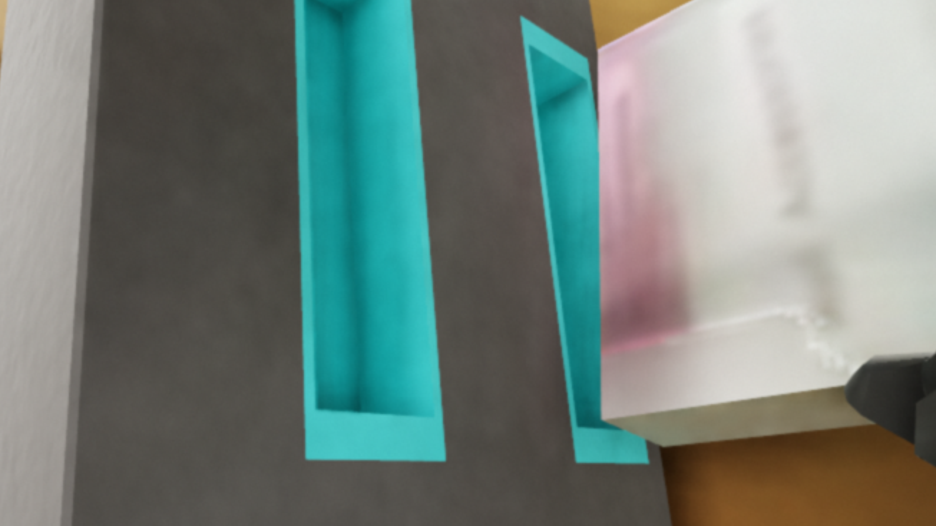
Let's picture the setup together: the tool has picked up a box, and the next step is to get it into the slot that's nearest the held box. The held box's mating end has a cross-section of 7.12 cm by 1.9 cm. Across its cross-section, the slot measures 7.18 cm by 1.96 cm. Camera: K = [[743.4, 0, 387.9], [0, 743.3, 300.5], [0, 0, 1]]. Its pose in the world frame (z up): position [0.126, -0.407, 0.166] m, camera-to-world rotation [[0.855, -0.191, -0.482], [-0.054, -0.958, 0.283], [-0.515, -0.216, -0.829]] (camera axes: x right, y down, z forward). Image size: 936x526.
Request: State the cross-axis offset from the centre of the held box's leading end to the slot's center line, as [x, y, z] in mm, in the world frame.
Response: [-0.6, 2.8, 2.1]
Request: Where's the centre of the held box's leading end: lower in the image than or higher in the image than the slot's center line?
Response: lower
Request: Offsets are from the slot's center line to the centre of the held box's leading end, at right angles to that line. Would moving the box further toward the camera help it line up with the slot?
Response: Yes
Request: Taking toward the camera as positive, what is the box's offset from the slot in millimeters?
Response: -1 mm
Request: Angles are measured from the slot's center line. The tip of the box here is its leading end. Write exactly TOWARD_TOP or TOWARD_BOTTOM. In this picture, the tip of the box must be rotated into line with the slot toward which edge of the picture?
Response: TOWARD_BOTTOM
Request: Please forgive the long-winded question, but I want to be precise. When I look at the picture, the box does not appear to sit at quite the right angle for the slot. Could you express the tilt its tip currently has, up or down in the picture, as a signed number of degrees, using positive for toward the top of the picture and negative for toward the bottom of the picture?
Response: +2°
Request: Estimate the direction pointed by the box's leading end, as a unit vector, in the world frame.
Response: [-0.96, 0.03, -0.26]
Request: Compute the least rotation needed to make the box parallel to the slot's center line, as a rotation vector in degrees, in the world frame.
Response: [0, -1, 2]
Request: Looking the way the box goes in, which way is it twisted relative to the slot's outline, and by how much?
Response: Clockwise, 11°
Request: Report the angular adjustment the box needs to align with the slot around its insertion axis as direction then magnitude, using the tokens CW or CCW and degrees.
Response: CCW 11
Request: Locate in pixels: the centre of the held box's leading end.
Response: (628, 236)
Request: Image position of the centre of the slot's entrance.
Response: (582, 232)
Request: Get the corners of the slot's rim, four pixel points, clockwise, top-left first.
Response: (528, 43), (586, 79), (639, 431), (577, 427)
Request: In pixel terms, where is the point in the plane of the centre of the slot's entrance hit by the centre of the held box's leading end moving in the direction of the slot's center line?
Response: (591, 249)
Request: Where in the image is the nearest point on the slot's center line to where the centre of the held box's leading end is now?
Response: (619, 219)
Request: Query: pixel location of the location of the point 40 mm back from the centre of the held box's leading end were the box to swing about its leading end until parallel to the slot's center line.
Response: (886, 148)
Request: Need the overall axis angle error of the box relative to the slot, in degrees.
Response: 2°
